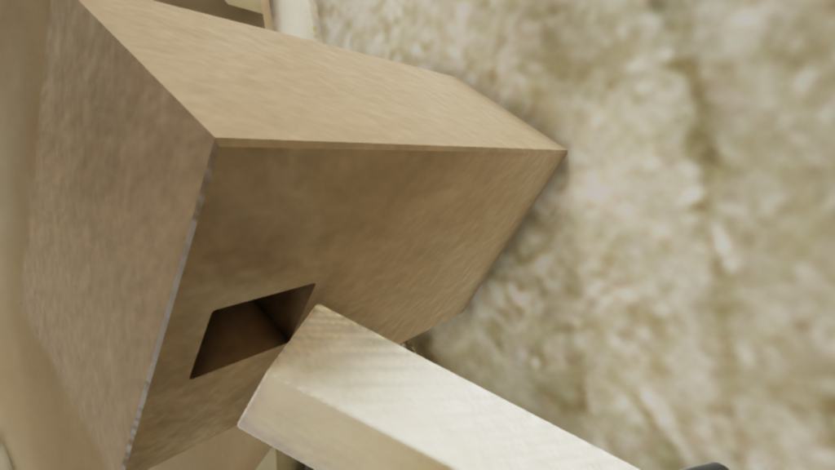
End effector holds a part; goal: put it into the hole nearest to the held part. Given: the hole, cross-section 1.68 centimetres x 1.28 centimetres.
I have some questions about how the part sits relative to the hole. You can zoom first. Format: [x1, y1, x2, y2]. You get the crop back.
[180, 60, 590, 470]
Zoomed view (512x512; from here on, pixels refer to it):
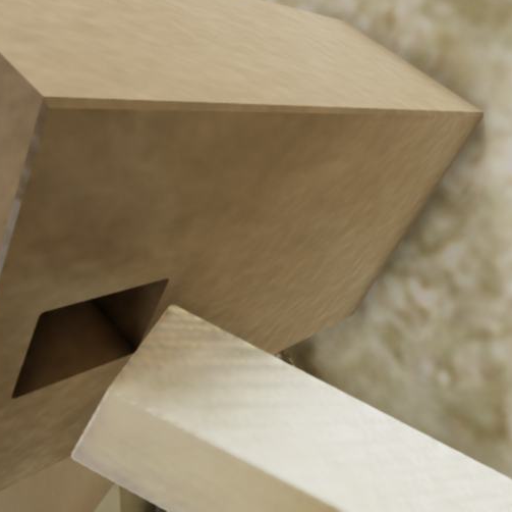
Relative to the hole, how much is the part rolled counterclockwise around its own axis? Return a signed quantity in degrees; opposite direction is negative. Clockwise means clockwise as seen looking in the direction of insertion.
-1
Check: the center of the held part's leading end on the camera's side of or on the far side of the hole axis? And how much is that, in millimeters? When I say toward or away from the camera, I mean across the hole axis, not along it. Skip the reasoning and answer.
Far side, 0.2 mm
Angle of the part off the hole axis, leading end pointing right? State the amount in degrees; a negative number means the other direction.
-21
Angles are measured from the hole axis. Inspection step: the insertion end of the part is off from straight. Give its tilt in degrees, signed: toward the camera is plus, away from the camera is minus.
18°
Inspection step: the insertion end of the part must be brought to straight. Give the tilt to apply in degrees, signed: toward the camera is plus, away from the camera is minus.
-18°
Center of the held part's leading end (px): [121, 372]
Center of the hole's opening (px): [94, 335]
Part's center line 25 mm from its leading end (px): [322, 483]
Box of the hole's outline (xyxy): [10, 277, 170, 400]
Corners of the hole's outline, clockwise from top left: [40, 313], [170, 277], [136, 352], [10, 400]
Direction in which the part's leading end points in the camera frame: [-0.87, -0.48, -0.01]
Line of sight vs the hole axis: 61°
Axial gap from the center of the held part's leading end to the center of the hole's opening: 5.5 mm
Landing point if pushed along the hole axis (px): [92, 338]
